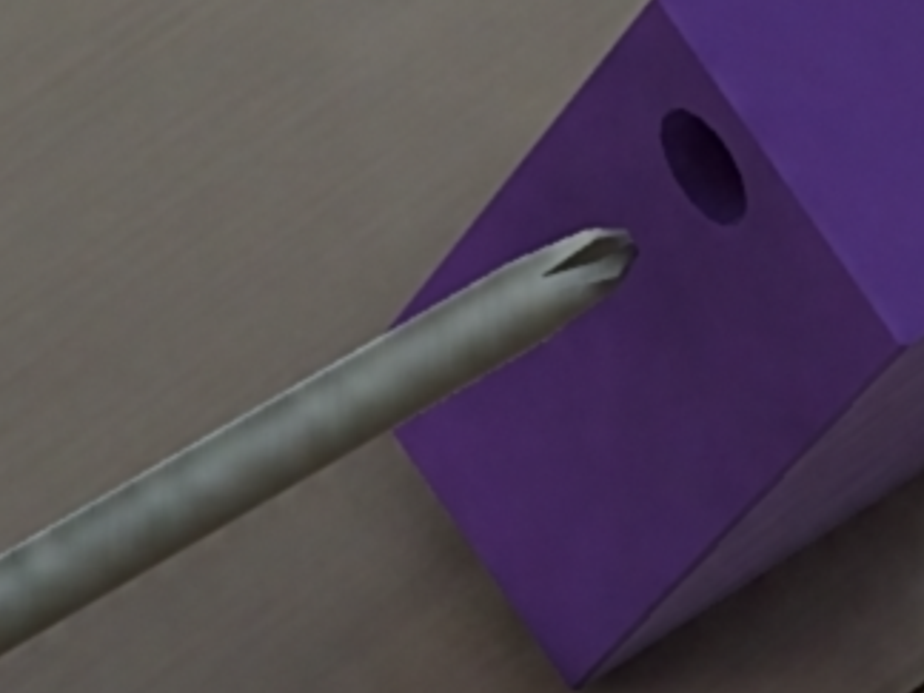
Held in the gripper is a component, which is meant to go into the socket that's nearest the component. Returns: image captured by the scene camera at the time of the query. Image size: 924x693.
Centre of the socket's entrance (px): (703, 167)
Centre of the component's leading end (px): (631, 241)
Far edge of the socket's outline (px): (677, 183)
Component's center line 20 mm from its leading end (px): (373, 390)
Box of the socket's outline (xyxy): [660, 108, 746, 225]
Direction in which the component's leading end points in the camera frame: [0.76, -0.44, 0.48]
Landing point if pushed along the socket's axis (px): (719, 188)

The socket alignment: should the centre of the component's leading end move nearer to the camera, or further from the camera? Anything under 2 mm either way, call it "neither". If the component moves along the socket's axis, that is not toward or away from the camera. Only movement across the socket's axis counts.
neither

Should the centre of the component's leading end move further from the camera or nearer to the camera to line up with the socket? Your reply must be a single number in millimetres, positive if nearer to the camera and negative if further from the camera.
0

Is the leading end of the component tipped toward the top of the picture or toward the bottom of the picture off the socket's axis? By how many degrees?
Down, 1°

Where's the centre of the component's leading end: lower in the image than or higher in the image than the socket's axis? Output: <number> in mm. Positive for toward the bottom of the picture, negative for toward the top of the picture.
2

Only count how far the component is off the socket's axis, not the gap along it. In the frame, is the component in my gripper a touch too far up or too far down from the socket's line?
down
